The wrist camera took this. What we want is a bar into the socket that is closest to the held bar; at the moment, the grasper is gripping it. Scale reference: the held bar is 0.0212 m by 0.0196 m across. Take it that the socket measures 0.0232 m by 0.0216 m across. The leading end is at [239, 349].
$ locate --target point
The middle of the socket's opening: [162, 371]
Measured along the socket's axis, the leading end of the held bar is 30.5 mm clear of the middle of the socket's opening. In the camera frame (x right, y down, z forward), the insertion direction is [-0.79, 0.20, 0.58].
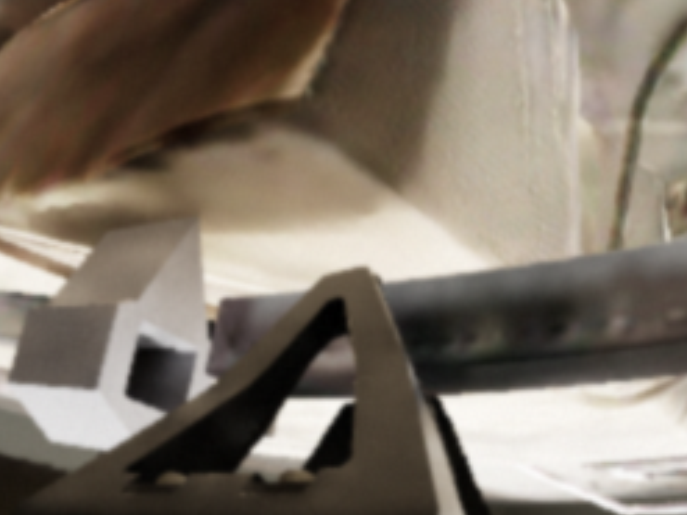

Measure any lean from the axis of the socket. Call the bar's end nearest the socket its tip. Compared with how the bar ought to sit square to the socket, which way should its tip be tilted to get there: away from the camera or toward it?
Away from the camera

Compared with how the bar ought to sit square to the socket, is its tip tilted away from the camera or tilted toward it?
Toward it

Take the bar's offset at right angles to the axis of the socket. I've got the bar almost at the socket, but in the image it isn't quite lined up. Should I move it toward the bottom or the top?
bottom

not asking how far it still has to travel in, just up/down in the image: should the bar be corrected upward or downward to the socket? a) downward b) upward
a

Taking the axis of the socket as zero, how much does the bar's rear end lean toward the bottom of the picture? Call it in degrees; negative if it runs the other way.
0

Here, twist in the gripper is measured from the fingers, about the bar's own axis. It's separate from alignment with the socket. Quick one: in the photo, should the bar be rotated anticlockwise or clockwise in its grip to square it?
It should be rotated clockwise in its grip.

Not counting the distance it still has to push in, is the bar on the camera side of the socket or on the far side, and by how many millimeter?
On the camera side, 4 mm.

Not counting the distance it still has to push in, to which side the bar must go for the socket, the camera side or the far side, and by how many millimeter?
To the far side, 4 mm.

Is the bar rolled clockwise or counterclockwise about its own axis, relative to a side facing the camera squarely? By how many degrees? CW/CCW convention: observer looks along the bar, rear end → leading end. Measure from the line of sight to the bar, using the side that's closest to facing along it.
21° clockwise

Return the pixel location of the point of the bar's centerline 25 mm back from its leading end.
[329, 345]

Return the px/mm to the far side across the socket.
2.6

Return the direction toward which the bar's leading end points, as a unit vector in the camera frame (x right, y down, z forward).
[-0.82, 0.19, 0.54]

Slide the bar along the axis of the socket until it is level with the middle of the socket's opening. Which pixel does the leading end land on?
[151, 351]
